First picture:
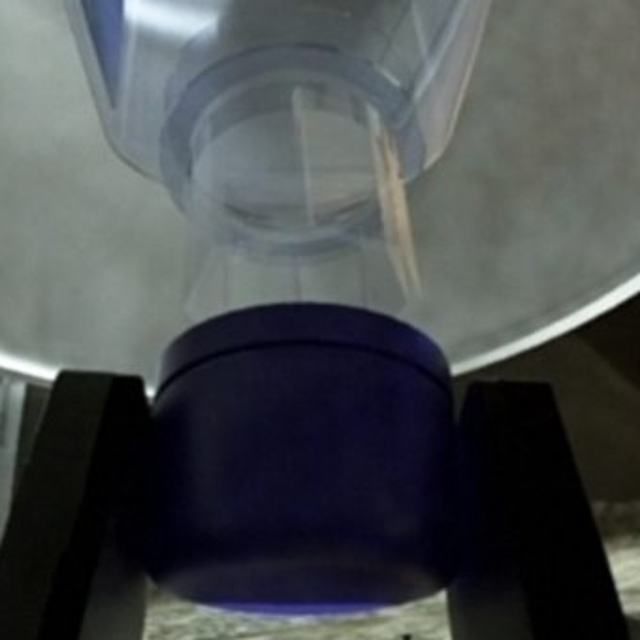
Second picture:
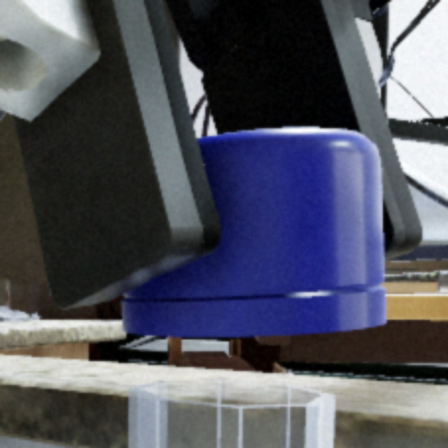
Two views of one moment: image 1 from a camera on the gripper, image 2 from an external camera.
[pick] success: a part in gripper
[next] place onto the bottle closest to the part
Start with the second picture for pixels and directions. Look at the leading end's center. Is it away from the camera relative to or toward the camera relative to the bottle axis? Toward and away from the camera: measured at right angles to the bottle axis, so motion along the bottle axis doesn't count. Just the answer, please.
toward
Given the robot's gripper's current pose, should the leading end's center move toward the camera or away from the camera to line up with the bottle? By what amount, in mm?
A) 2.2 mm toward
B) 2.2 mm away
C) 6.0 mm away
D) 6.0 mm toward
B
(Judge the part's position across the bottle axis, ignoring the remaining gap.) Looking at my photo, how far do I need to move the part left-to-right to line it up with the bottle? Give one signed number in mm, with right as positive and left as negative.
-2.1 mm
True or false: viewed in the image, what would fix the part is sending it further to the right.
False
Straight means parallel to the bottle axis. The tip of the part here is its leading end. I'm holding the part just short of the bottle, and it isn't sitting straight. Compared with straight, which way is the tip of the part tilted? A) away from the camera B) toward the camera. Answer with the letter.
A
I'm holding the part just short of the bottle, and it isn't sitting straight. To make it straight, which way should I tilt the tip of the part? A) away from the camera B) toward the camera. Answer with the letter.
B
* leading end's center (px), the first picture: (304, 389)
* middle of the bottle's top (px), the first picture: (304, 305)
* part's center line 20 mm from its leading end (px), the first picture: (304, 571)
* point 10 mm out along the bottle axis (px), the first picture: (309, 384)
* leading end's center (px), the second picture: (246, 324)
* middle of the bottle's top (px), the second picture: (229, 391)
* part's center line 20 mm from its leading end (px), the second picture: (241, 166)
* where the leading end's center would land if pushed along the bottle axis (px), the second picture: (245, 393)
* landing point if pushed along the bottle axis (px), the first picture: (299, 321)
